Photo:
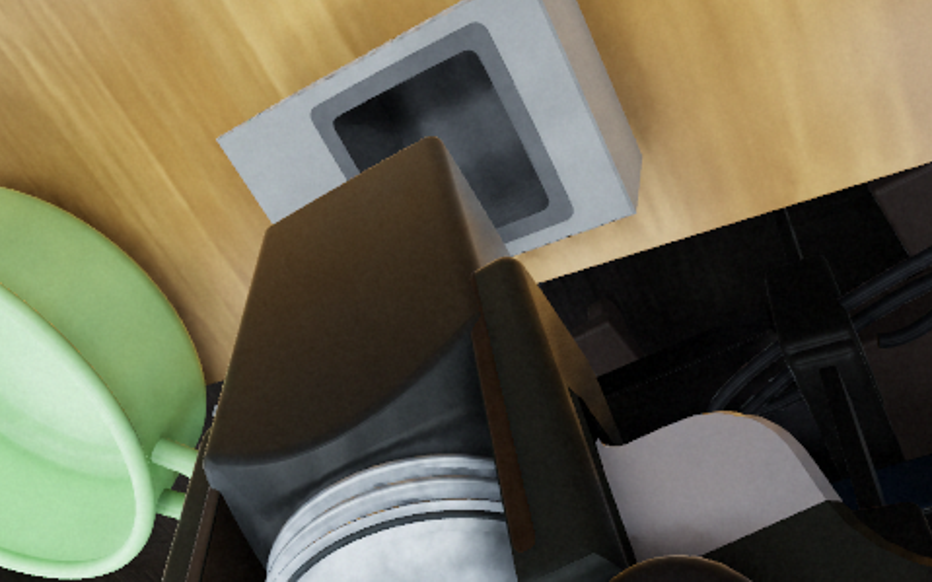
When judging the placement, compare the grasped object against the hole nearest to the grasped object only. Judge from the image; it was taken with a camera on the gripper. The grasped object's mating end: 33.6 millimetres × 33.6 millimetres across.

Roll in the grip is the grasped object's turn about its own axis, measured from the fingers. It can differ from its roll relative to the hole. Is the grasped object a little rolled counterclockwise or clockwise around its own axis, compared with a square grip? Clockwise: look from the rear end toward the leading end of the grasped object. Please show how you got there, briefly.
Across its leading end, its midline runs from [317, 300] to [484, 209]
Square in the fingers, that would run from [320, 303] to [482, 206]
So it's rolled about 3° clockwise
=> Clockwise
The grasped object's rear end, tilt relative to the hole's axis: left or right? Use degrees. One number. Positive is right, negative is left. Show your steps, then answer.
Leading end at [399, 256]
50 mm back along its center line: [423, 486]
If it were straight, that would be at [245, 473]
The difference has a component of 165.8 px right
At about 8.65 px/mm, that's 165.8 / 8.65 = 19.2 mm
Its rear end leans asin(19.2 / 50) = 23° that way, so its leading end points left
=> 23
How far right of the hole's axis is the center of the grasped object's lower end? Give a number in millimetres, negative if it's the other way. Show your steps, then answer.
Leading end at [399, 256], hole at [439, 163]
Gap along the axis ≈ 42.8 mm
Pushed straight in, it lands at [464, 165]
Its miss has a component of 24.2 px right
Scale that way ≈ 4.29 px/mm
Offset = 24.2 / 4.29 = 5.6 mm
=> 5.6
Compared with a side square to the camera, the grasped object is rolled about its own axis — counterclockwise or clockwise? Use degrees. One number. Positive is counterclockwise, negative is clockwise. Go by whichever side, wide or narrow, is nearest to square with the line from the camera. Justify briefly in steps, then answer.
Across its leading end, its midline runs from [317, 300] to [484, 209]
Square to the camera, that would run from [300, 266] to [495, 246]
So it's rolled about 26° counterclockwise
=> 26
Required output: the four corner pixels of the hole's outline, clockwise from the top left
[328, 120], [474, 44], [553, 207], [412, 260]
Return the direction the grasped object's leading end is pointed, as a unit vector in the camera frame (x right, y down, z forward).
[-0.14, -0.52, 0.84]
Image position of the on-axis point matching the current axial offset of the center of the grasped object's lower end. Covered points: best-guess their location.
[368, 252]
